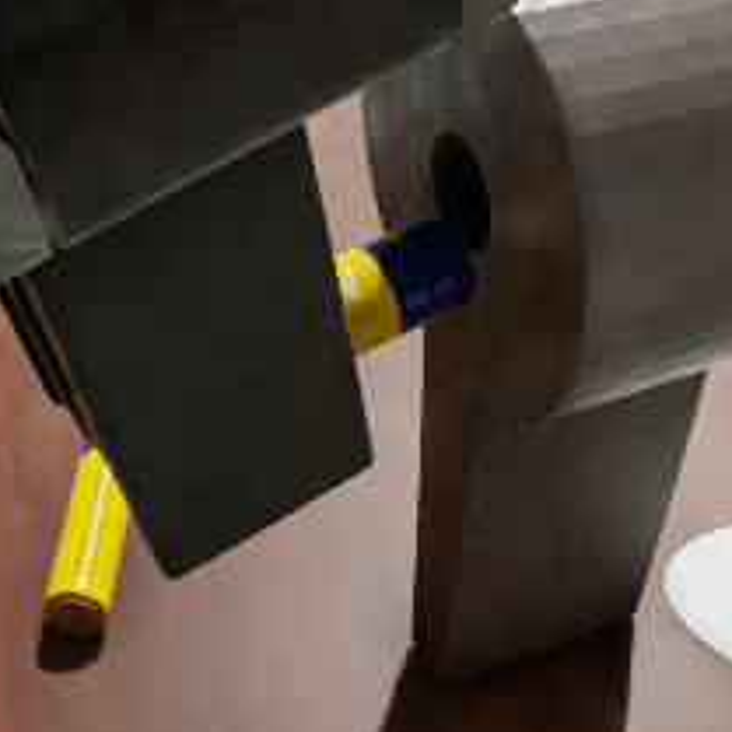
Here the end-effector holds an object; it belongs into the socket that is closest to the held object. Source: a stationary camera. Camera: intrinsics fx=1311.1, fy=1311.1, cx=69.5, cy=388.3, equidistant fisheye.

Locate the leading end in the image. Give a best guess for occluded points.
(460, 252)

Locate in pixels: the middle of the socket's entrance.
(459, 192)

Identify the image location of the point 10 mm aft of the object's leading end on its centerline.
(383, 289)

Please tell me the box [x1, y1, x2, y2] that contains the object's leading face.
[435, 211, 486, 293]

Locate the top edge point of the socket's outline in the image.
(443, 131)

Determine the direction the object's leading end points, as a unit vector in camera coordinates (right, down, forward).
[0.90, -0.42, 0.13]

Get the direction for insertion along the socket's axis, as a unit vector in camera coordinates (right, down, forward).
[0.96, -0.26, 0.11]

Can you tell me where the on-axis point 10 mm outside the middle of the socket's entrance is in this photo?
(378, 212)

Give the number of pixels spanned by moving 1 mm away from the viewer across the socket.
3.8

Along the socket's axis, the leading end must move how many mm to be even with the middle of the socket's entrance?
3 mm

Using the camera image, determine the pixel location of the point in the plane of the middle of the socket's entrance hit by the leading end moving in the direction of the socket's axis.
(484, 246)

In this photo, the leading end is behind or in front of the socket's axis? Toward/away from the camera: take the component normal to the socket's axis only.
in front

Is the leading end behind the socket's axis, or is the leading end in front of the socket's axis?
in front

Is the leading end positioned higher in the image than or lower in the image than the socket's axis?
lower

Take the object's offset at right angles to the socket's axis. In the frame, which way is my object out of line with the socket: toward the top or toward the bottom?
bottom

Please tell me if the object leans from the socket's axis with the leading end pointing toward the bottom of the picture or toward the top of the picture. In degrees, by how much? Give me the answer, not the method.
up, 9.7°

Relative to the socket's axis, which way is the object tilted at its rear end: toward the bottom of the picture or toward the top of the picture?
down
